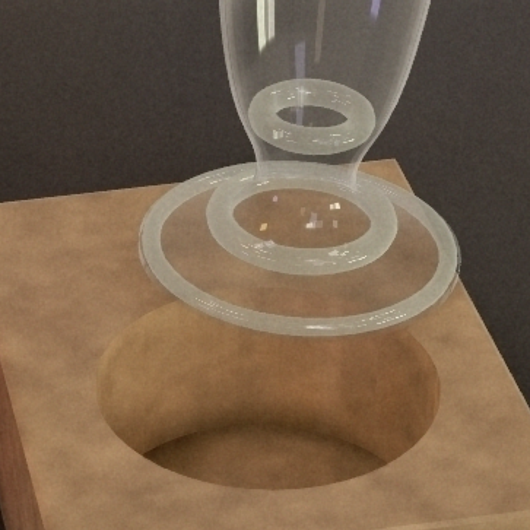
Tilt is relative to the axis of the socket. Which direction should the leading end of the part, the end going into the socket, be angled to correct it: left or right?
right
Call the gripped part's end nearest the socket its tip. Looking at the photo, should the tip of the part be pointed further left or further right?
It should be pointed further right.
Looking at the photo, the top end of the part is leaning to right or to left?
right
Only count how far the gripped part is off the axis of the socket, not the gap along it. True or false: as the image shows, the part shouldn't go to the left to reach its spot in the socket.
False
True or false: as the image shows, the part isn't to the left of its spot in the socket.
True
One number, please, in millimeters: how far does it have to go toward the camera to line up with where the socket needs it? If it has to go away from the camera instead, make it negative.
+34.6 mm
